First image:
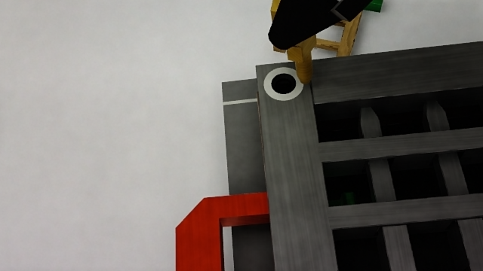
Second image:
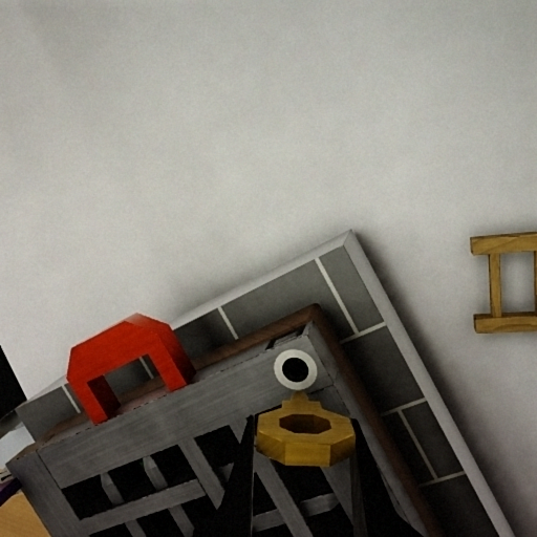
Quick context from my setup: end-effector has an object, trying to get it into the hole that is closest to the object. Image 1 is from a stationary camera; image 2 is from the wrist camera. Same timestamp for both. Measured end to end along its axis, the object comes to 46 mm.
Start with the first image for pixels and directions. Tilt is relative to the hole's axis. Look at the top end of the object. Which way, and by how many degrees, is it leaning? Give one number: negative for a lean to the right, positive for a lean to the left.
+5°

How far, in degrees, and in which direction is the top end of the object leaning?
5° to the left

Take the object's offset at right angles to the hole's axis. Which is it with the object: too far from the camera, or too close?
Too close to the camera, 1.3 mm.

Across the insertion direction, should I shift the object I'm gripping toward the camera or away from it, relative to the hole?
I should shift it away from the camera.

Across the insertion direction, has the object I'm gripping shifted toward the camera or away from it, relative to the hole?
It has shifted toward the camera.

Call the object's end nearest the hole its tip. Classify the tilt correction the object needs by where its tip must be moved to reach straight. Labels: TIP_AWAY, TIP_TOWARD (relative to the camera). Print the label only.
TIP_AWAY

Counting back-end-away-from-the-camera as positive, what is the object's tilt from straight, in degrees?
16 degrees

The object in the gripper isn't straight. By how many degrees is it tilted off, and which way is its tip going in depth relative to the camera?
16°, tip toward the camera

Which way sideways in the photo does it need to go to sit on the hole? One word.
left

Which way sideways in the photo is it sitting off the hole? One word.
right

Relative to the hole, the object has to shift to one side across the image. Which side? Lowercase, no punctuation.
left
